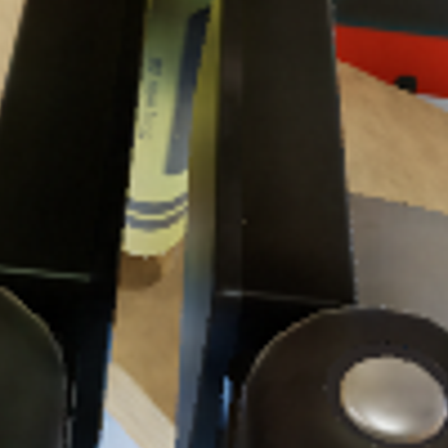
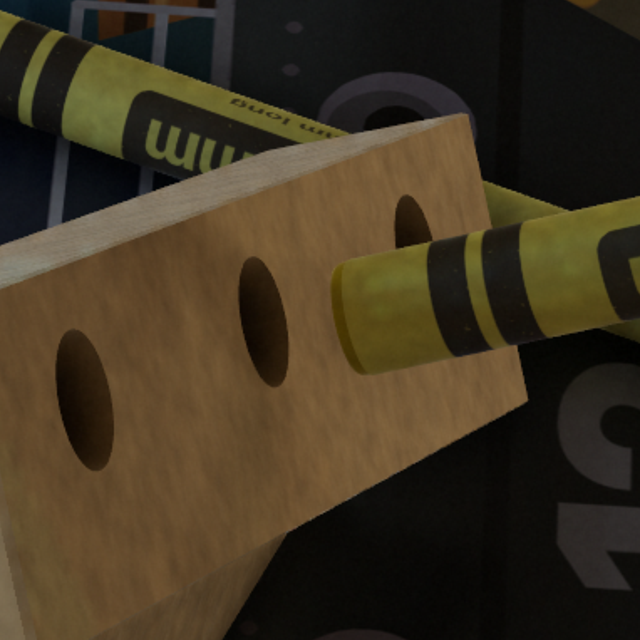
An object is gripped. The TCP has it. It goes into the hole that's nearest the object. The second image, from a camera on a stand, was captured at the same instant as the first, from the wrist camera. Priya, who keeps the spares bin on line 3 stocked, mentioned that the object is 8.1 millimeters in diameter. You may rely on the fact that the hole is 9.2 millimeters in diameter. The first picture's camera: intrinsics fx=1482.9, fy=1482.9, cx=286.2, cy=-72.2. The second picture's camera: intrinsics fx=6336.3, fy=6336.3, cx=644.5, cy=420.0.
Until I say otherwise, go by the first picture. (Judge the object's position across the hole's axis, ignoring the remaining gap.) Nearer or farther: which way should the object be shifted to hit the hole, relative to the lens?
Nearer
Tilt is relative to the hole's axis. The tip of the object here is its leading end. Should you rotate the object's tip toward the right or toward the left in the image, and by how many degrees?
Toward the left, 4°
